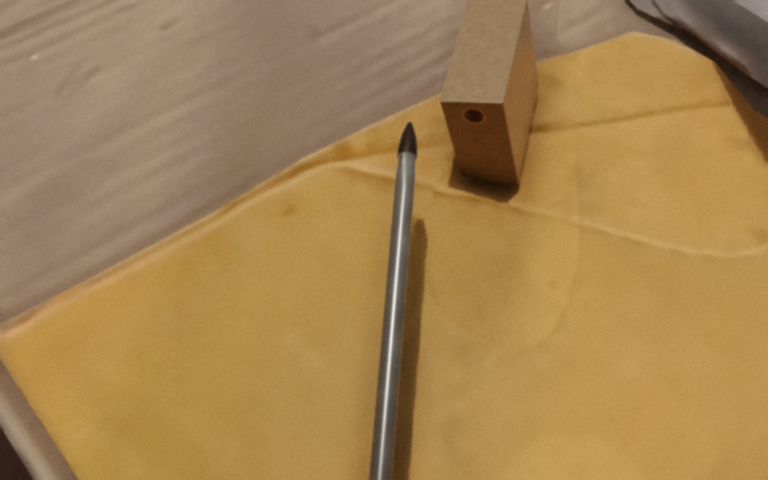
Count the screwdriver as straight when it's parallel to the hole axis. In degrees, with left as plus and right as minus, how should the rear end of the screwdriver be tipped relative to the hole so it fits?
+10°

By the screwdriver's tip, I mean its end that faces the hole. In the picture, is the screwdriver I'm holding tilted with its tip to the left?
Yes

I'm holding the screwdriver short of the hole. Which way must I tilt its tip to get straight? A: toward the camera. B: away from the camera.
B

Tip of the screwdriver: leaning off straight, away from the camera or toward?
Toward

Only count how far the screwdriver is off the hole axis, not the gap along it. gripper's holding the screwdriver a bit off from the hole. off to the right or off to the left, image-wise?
to the left

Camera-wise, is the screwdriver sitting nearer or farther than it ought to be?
nearer

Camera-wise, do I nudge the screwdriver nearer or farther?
farther
